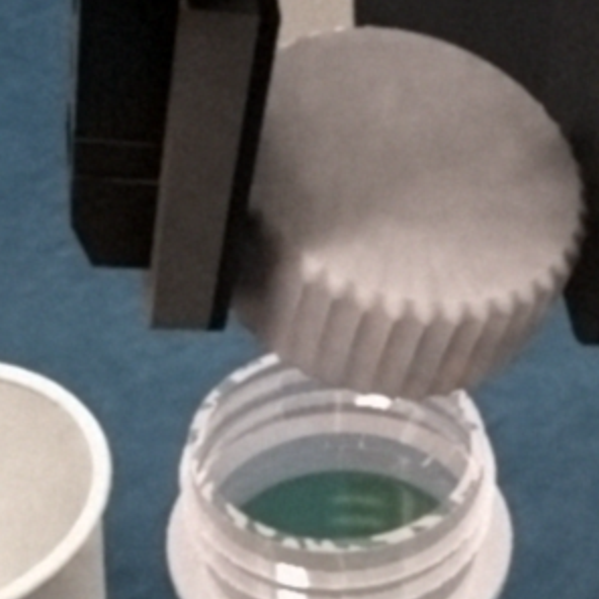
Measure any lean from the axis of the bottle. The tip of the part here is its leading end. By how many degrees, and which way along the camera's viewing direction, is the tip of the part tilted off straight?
14° away from the camera
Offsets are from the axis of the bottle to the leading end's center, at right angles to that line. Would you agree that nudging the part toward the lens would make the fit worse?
No
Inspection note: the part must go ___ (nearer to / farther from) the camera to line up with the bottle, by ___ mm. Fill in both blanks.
Nearer to, 14.1 mm
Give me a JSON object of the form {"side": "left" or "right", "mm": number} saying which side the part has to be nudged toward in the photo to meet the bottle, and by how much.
{"side": "left", "mm": 4.6}
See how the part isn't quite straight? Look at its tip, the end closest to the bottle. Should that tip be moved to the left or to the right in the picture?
Right
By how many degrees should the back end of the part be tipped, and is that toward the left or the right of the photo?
13°, toward the left.
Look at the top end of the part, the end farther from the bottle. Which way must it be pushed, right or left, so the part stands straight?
Left
